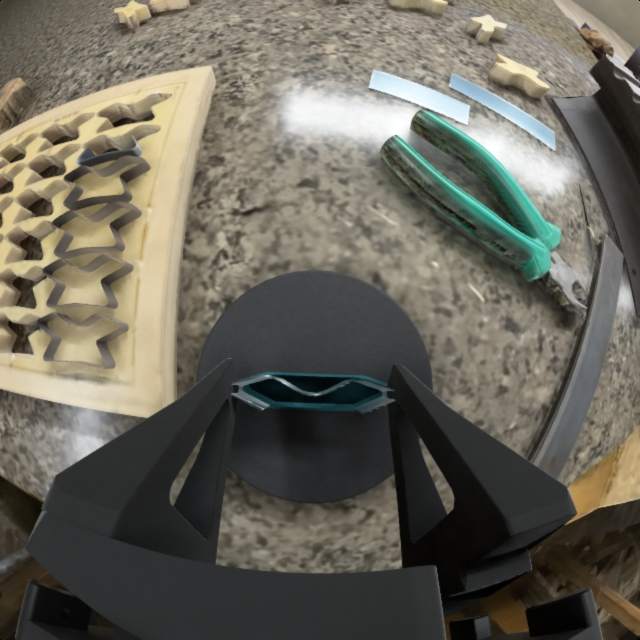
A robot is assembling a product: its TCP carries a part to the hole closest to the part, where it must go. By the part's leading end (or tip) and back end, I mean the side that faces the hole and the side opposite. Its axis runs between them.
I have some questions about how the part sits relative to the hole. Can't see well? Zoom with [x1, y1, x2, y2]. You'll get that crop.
[180, 260, 440, 520]
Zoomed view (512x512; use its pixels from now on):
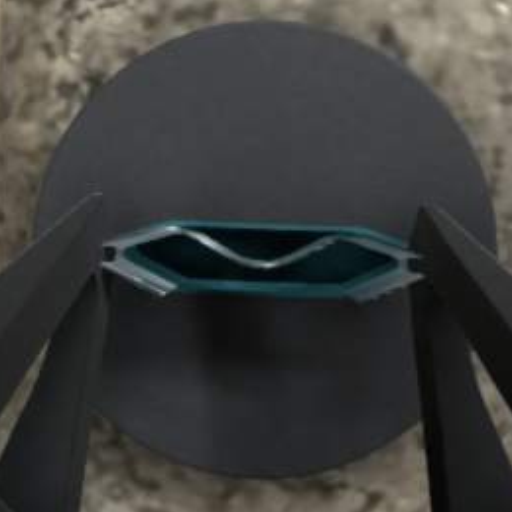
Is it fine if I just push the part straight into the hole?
Not yet. Tilt the part's back end 6° toward the bottom of the picture, pivoting on its leading end. Shift the part 0.15 cm to the right. Then guide it straight in.
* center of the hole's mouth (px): (267, 260)
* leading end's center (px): (260, 263)
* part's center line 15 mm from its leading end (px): (261, 265)
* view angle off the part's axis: 2°
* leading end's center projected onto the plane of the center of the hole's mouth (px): (260, 261)
